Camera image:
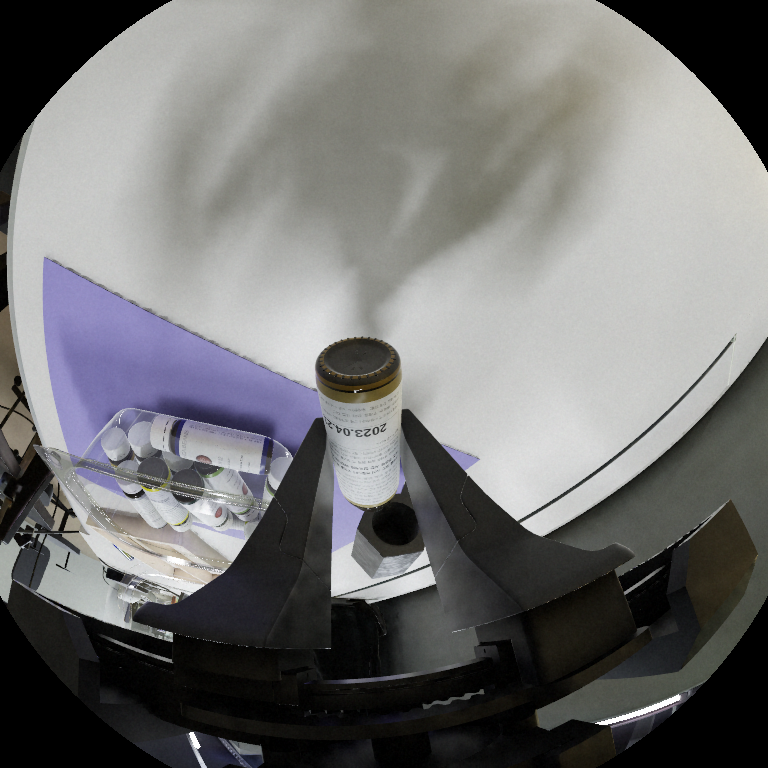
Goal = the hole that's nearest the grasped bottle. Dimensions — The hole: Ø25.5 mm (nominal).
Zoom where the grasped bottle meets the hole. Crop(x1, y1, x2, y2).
crop(210, 290, 490, 570)
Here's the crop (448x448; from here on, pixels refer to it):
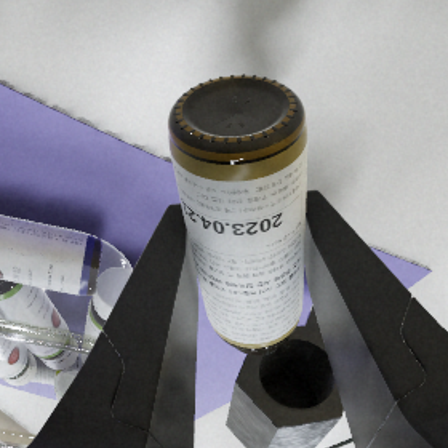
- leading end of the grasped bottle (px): (256, 329)
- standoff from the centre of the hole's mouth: 33 mm
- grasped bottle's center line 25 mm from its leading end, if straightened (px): (270, 276)
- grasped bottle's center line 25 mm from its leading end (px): (250, 273)
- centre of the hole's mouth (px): (298, 373)
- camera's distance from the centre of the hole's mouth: 16.3 cm
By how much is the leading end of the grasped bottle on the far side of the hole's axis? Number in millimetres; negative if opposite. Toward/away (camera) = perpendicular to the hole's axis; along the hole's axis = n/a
-7
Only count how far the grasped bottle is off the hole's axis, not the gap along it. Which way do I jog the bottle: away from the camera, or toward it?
away
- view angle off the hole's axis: 26 degrees
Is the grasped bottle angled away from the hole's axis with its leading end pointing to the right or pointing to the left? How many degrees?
right, 10 degrees
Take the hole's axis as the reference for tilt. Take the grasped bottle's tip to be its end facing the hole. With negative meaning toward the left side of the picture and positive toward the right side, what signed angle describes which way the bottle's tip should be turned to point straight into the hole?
-10°
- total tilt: 10 degrees
